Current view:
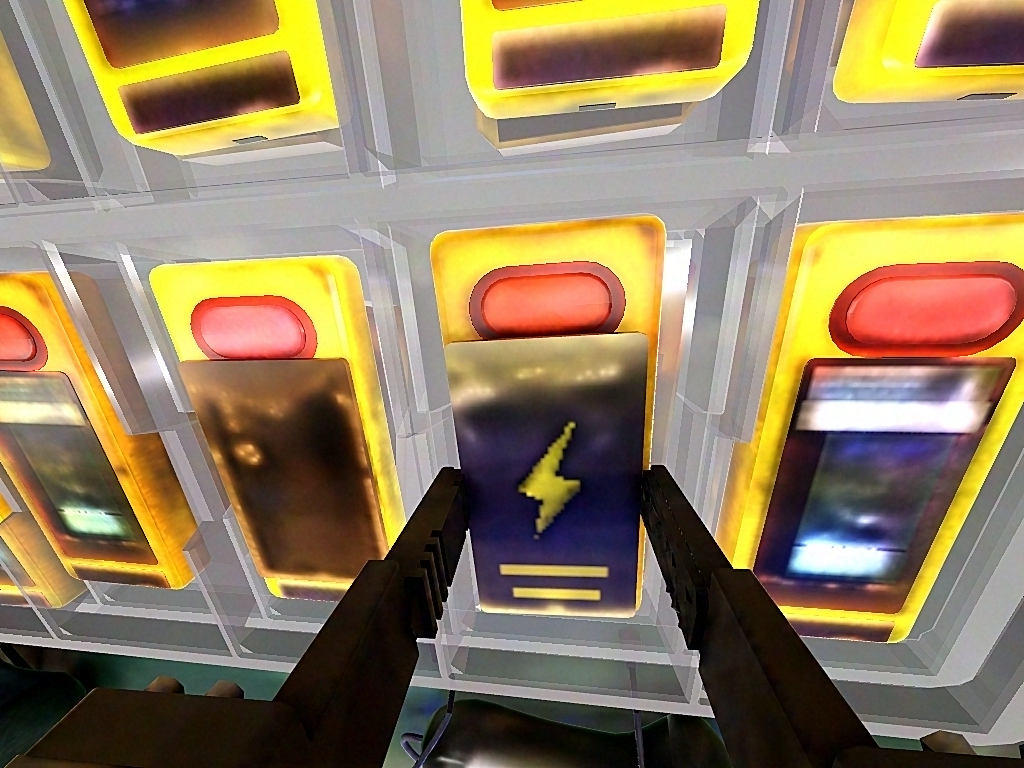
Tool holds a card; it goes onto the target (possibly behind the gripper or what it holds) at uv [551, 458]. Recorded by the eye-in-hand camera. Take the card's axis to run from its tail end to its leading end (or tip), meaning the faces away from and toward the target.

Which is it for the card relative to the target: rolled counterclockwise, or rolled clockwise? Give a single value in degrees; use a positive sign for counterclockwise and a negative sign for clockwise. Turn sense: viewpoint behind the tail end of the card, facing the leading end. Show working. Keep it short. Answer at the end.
Across its leading end, its midline runs from (466,492) to (639,492)
Matched to the target, that would run from (466,492) to (639,492)
So it's rolled about 0°
Final answer: 0
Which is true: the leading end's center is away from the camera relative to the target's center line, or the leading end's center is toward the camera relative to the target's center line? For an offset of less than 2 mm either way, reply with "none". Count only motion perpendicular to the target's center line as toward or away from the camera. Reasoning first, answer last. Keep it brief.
Leading end at (550,492), target at (551,458)
Gap along the axis ≈ 10.0 mm
Pushed straight on, it lands at (550,471)
Its miss has a component of 13.1 px away from the camera
Scale that way ≈ 2.84 px/mm
Offset = 13.1 / 2.84 = 4.6 mm
Final answer: Away
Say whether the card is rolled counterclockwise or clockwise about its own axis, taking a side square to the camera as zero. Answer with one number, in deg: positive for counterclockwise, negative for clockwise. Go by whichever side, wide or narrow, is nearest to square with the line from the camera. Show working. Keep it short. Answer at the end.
Across its leading end, its midline runs from (466,492) to (639,492)
Square to the camera, that would run from (465,489) to (639,495)
So it's rolled about 2° counterclockwise
Final answer: 2
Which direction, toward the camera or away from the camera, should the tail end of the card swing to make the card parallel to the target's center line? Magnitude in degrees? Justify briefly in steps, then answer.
Leading end at (550,492)
10 mm back along its center line: (550,516)
If it were straight, that would be at (549,517)
The difference has a component of 0.7 px toward the camera
At about 3.2 px/mm, that's 0.7 / 3.2 = 0.2 mm
Its tail end leans asin(0.2 / 10) = 1° that way, so its leading end points away from the camera
Final answer: Away, 1 degree
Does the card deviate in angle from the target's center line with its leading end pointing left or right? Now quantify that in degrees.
Left, 1 degree
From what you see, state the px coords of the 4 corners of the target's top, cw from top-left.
(424,233), (670,212), (641,617), (479,608)
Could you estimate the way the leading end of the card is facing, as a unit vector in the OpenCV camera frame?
[0.10, -0.33, 0.94]
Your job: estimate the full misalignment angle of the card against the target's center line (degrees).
2 degrees
